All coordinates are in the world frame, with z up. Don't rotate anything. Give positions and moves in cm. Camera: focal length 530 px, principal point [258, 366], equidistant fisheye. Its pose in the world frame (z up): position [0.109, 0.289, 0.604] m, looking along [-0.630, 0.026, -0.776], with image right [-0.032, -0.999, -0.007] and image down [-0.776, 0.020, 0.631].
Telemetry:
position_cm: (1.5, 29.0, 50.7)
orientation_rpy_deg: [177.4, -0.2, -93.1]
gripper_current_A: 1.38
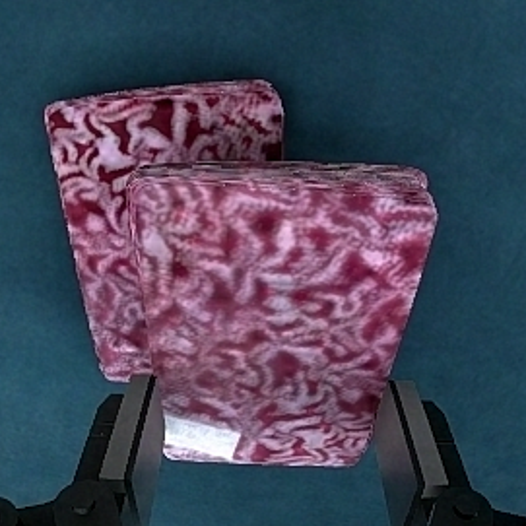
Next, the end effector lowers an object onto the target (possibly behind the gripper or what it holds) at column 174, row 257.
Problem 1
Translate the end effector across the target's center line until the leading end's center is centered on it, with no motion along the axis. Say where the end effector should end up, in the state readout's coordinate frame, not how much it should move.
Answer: (2.4, 31.6, 50.7)
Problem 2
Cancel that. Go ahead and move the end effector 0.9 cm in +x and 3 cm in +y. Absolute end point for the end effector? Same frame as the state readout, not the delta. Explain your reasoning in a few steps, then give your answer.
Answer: Now at (1.5, 29.0, 50.7)
Move by (0.9, 3.0, 0.0)
x: 1.5 + 0.9 = 2.4
y: 29.0 + 3.0 = 32.0
z: 50.7 + 0.0 = 50.7
=> (2.4, 32.0, 50.7)
